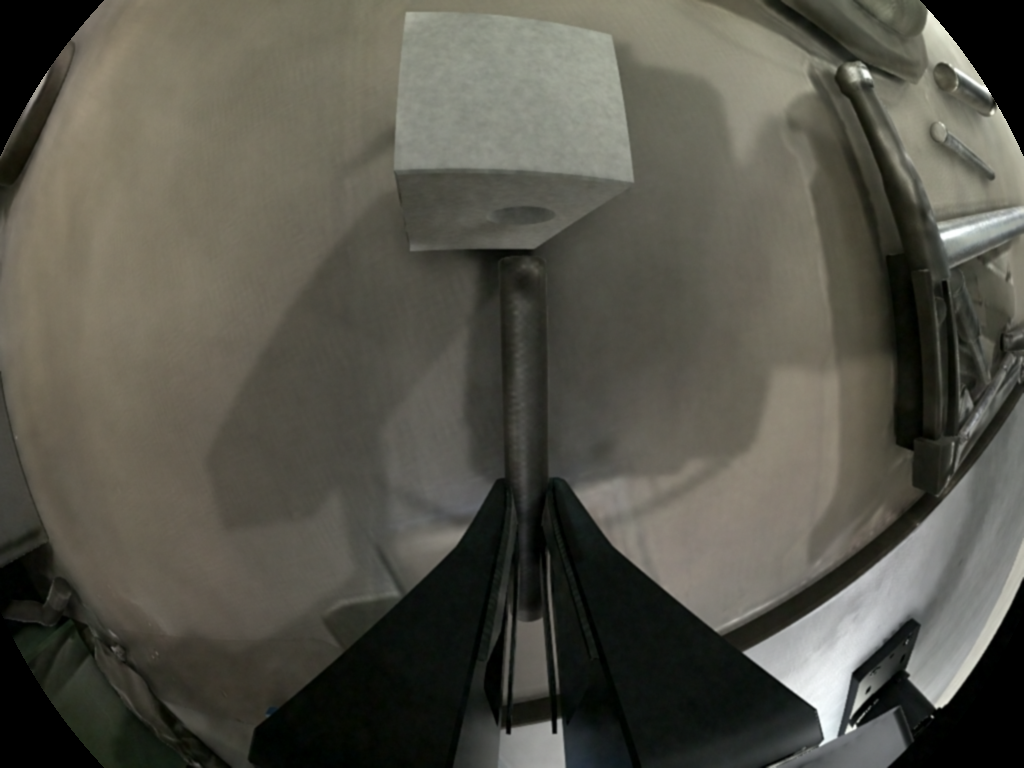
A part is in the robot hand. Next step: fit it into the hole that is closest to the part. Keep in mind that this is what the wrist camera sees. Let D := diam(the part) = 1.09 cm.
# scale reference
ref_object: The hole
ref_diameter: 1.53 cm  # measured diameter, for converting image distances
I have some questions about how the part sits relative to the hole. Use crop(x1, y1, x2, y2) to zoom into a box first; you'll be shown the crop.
crop(340, 130, 680, 470)
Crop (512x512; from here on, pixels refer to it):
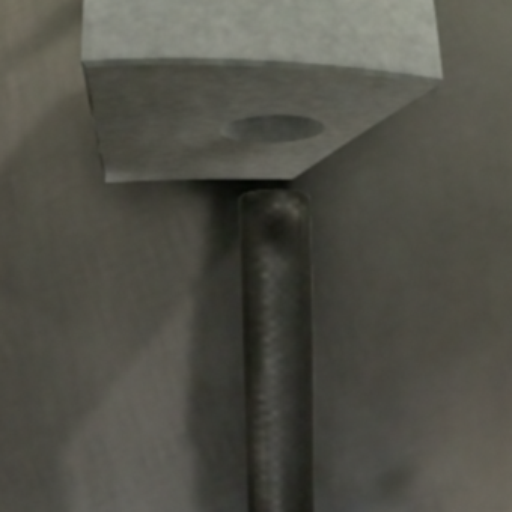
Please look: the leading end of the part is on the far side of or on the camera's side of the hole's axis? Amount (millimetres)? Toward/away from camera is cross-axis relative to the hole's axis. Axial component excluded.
Far side, 4.3 mm
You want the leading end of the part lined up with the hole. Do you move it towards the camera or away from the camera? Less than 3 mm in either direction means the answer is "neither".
Towards
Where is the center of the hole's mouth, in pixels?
(272, 130)
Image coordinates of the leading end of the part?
(274, 194)
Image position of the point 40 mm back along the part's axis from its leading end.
(280, 451)
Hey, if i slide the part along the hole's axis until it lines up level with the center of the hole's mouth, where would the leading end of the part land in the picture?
(271, 137)
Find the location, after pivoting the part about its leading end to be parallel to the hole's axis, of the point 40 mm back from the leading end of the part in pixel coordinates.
(283, 451)
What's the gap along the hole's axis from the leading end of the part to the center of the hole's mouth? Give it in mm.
9.1 mm
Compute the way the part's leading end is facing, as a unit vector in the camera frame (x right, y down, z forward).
[-0.03, -0.99, -0.15]
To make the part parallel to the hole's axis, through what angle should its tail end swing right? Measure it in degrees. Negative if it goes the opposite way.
1
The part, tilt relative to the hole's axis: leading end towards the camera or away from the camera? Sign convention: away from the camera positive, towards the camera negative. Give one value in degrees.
0
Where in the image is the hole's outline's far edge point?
(273, 142)
